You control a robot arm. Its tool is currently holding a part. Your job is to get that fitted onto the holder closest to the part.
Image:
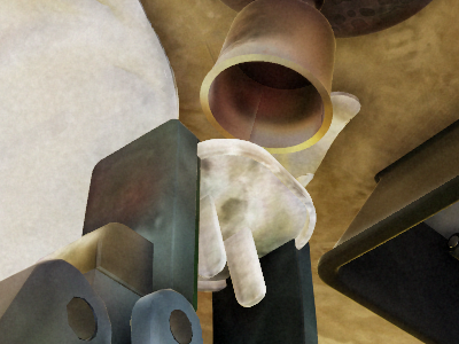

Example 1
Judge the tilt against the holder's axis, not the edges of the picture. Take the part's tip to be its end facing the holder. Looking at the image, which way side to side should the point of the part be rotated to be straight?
Right
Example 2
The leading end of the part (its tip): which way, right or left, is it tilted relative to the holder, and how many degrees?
Left, 21°
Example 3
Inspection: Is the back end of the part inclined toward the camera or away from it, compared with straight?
The back end is inclined 11° toward the camera.
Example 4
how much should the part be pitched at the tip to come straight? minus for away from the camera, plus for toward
+11°
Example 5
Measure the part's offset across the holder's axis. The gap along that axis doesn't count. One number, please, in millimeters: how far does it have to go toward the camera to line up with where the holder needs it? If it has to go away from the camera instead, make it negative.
+5 mm
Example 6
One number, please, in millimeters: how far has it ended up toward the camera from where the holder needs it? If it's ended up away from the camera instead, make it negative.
-5 mm
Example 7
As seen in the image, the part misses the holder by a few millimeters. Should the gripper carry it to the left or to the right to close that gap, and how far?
To the right, 4 mm
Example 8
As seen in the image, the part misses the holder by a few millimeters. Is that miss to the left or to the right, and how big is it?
To the left, 4 mm
